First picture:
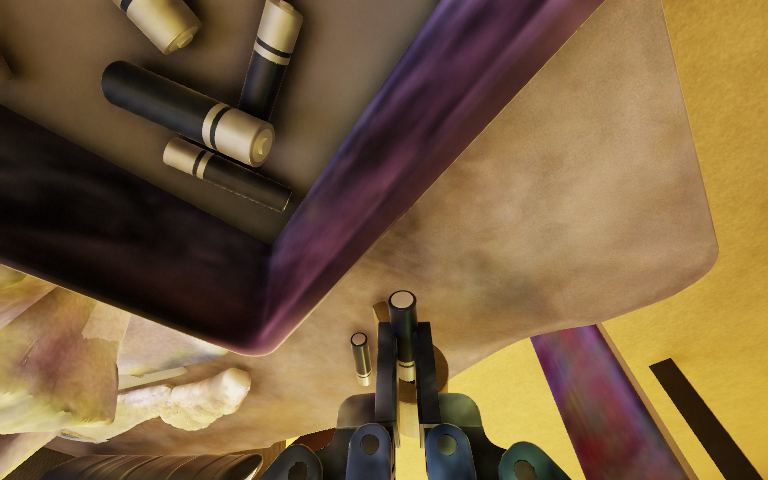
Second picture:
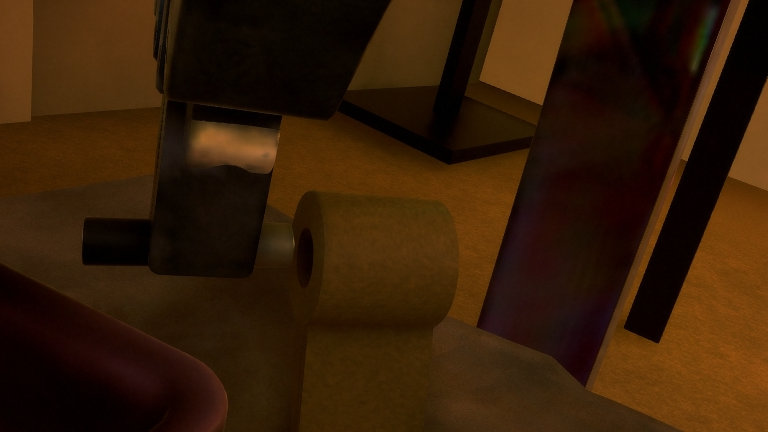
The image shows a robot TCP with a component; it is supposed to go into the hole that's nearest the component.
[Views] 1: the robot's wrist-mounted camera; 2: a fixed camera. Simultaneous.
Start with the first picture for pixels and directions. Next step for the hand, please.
Move the component 2.0 mm right and 4.0 mm to the far side. Then slide it straight in.
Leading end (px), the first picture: (408,371)
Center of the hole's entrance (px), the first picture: (412,368)
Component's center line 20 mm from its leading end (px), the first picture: (405,342)
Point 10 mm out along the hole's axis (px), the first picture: (411,355)
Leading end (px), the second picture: (293,245)
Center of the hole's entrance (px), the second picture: (304,257)
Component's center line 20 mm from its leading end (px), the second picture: (203,243)
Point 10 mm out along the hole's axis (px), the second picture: (262,256)
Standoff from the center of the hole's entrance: 3.8 mm
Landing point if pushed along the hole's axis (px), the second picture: (309,246)
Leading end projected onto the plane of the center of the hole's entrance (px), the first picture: (408,376)
